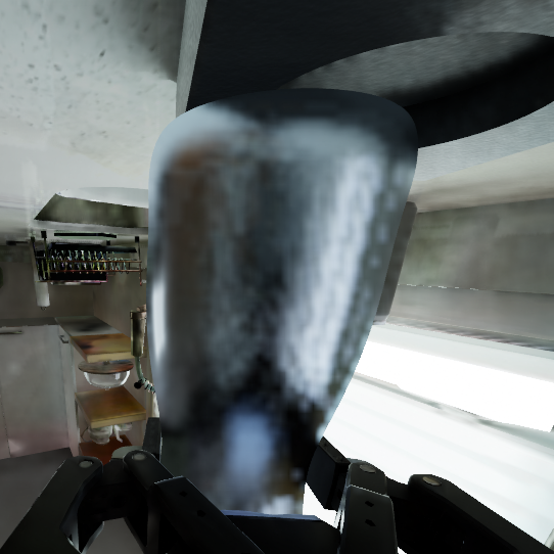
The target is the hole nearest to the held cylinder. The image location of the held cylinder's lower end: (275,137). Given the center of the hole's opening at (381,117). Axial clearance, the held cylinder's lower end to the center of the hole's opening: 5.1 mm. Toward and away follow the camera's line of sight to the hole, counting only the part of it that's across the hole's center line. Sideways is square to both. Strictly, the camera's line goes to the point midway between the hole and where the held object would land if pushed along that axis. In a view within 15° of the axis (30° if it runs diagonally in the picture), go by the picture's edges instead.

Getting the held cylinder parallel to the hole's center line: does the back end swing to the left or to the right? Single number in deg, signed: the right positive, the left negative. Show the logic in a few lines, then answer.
Leading end at (275,137)
50 mm back along its center line: (253,295)
If it were straight, that would be at (255,295)
The difference has a component of 2.3 px to the left
At about 2.66 px/mm, that's 2.3 / 2.66 = 0.9 mm
Its back end leans asin(0.9 / 50) = 1° that way, so its leading end points to the right
Answer: 1

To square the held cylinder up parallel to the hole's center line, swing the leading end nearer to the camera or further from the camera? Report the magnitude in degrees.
Further, 1°
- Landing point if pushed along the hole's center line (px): (277,117)
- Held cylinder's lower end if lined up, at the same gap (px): (377,137)
